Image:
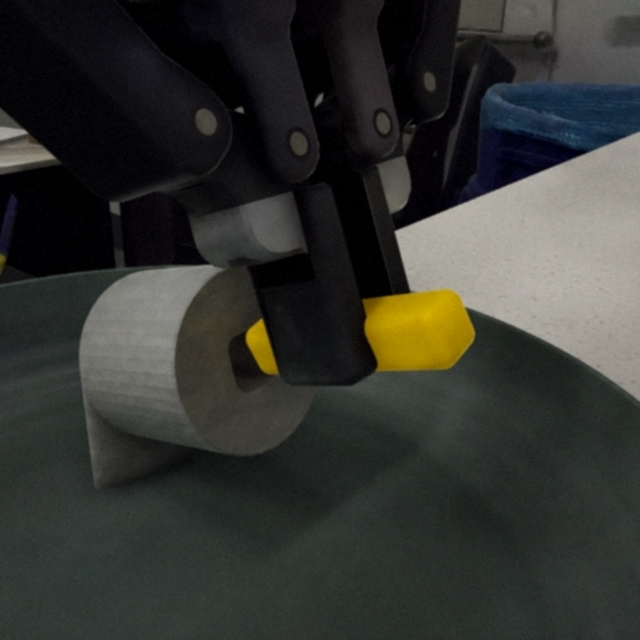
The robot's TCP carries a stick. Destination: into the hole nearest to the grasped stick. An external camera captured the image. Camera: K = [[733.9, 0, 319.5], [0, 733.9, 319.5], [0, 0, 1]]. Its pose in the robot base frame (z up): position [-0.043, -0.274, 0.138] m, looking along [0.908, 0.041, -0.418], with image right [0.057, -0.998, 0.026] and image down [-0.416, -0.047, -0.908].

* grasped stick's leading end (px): x=265, y=342
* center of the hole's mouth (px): x=254, y=358
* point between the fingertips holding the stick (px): x=351, y=364
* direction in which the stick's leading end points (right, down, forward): [-0.69, 0.07, 0.72]
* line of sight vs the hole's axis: 41 degrees
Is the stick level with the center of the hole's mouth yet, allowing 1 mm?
no
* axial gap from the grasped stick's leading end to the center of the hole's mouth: 0.0076 m
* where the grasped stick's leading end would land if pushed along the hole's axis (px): x=244, y=342
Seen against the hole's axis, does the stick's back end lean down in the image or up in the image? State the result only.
up
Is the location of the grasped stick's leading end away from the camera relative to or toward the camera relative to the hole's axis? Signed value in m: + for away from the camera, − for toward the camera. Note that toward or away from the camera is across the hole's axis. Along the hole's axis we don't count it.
-0.0034
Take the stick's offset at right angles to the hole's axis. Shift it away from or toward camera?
Away
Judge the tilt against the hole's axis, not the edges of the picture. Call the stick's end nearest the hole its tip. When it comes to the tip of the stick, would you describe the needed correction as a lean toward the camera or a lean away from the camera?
Toward
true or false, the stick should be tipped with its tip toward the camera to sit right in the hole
true
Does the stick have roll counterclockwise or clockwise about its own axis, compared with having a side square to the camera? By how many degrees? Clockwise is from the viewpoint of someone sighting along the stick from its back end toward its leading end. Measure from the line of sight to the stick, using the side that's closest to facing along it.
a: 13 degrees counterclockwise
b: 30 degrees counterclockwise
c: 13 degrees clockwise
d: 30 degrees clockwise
b
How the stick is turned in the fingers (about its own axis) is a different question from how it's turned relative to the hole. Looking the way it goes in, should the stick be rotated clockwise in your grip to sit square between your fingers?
Yes
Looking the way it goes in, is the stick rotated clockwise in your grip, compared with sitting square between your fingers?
No
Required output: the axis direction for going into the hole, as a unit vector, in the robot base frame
[0.60, 0.74, -0.31]
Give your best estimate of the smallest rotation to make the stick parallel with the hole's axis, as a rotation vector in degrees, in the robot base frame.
[4, -3, 0]
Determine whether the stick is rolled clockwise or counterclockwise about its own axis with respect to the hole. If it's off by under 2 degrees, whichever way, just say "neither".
counterclockwise
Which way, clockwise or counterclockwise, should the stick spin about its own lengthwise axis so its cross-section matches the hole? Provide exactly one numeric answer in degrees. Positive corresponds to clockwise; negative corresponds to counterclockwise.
14
